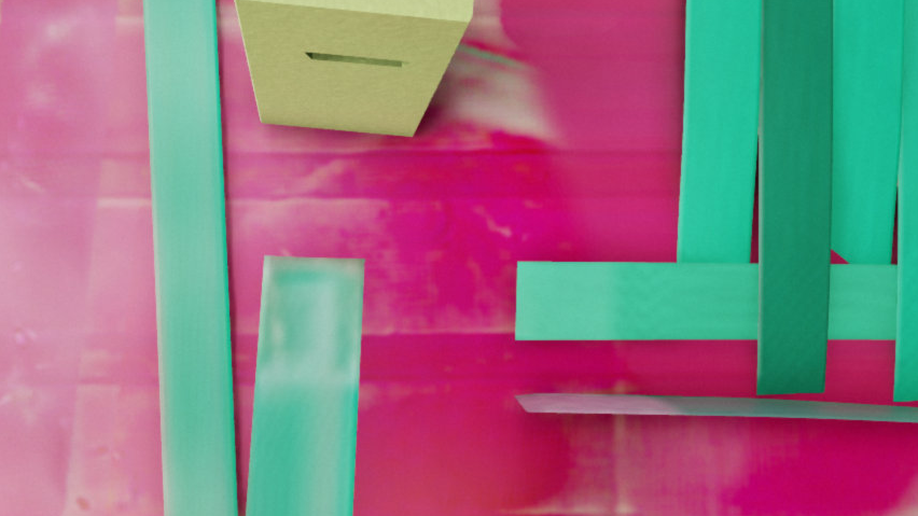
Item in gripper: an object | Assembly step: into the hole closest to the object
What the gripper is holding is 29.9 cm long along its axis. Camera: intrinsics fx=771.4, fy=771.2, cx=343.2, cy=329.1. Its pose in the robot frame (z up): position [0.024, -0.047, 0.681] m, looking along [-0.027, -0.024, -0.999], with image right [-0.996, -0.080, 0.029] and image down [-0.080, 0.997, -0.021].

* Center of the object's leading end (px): (314, 255)
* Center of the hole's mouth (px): (357, 60)
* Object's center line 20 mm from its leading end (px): (306, 384)
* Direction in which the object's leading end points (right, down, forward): [0.06, -0.98, 0.18]
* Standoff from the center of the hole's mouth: 33.2 mm
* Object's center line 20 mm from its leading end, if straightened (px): (304, 385)
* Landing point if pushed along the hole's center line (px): (332, 43)

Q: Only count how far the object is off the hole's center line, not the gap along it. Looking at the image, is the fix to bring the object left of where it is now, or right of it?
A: The fix is to bring it right.

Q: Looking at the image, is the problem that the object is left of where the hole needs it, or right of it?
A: It's left of it.

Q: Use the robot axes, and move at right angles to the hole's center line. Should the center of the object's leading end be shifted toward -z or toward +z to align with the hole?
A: -z

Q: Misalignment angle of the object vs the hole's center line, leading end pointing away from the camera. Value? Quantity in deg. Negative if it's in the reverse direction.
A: +9

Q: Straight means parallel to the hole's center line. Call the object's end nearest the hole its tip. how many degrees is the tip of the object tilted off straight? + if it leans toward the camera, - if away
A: -9°

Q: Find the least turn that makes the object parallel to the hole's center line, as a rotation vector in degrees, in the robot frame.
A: [-9, 0, -1]

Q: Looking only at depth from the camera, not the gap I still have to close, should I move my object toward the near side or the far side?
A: Toward the far side.

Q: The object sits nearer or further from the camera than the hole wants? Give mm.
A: Nearer, 6.2 mm.

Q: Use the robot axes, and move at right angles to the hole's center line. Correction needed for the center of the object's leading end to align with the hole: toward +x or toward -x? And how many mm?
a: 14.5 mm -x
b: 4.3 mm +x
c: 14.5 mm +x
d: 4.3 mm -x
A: d

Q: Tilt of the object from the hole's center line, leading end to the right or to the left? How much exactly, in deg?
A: 1° left

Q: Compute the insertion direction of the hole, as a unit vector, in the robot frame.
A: [0.00, -1.00, 0.00]
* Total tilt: 9°
